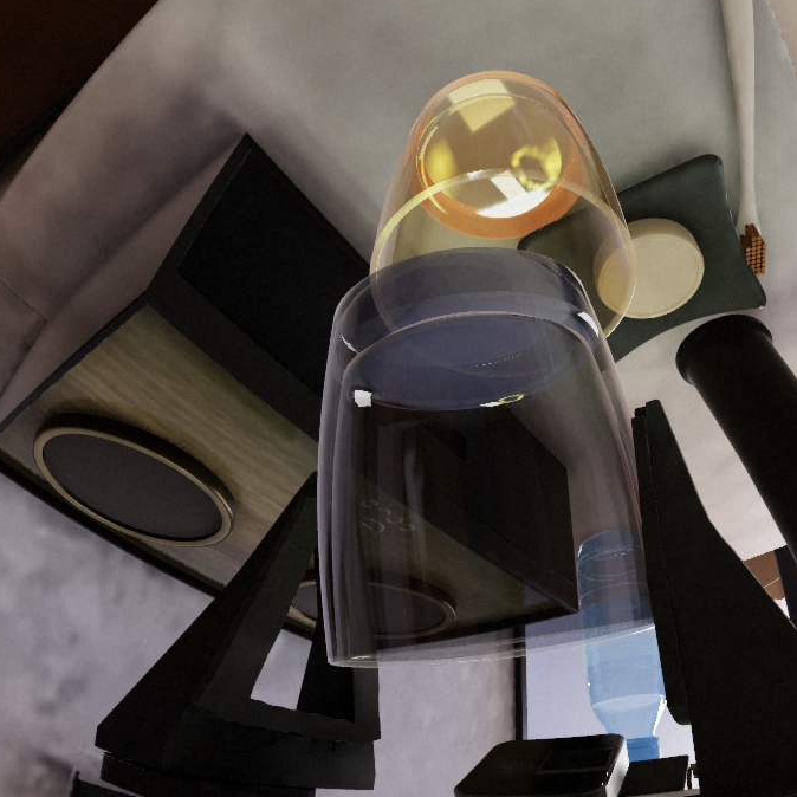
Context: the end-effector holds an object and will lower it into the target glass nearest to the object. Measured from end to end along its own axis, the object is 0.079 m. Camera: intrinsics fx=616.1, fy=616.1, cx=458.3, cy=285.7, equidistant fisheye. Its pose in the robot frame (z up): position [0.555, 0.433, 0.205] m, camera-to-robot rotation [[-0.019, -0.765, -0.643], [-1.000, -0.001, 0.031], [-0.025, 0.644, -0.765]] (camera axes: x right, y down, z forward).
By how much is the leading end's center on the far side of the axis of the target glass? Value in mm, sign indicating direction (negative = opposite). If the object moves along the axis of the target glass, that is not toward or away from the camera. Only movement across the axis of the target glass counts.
-2.5

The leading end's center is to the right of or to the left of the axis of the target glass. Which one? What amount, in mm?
11.2 mm left

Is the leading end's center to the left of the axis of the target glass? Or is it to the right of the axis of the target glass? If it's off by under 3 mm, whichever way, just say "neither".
Left

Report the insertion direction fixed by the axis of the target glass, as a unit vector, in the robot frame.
[0.00, 0.00, -1.00]

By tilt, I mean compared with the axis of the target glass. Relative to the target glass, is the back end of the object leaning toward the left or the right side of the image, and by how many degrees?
Toward the right side, 7 degrees

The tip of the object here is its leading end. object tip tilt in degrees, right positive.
-7

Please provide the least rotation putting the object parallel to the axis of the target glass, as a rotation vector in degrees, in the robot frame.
[-7, 18, 0]

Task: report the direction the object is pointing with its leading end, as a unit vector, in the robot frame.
[0.31, 0.13, -0.94]

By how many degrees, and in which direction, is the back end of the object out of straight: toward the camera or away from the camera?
18°, away from the camera

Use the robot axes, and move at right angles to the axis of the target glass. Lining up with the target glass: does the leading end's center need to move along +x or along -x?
-x
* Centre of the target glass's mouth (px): [504, 288]
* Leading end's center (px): [460, 315]
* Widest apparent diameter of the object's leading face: 251 px
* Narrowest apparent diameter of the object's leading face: 124 px
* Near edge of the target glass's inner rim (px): [505, 176]
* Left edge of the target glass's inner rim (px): [376, 289]
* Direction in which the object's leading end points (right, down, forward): [-0.11, -0.84, 0.52]
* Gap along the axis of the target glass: 13.1 mm
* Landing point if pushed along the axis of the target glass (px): [461, 281]
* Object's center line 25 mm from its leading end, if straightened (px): [457, 393]
